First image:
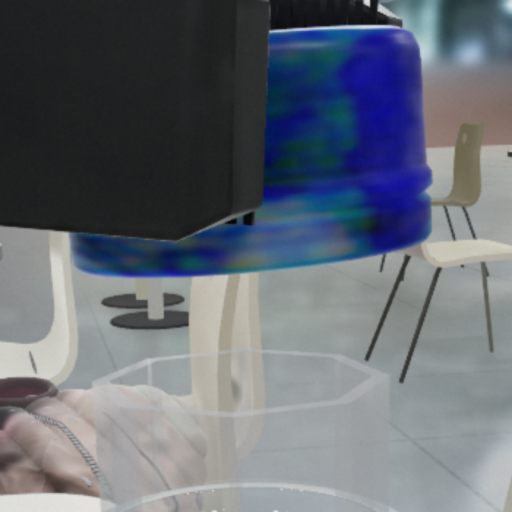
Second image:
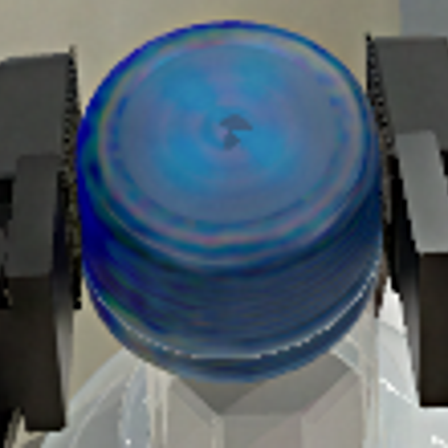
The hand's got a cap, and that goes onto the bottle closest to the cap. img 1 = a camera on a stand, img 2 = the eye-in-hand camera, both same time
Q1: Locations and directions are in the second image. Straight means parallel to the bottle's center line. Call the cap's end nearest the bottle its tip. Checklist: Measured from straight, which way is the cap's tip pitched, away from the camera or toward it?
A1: The tip is pitched 3.2° away from the camera.

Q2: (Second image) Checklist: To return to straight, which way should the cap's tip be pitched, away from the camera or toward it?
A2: The tip should be pitched 3.2° toward the camera.

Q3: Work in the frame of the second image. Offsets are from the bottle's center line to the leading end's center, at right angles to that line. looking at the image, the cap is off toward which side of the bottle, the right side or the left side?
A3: the left side

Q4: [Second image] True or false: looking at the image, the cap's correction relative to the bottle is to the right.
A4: True
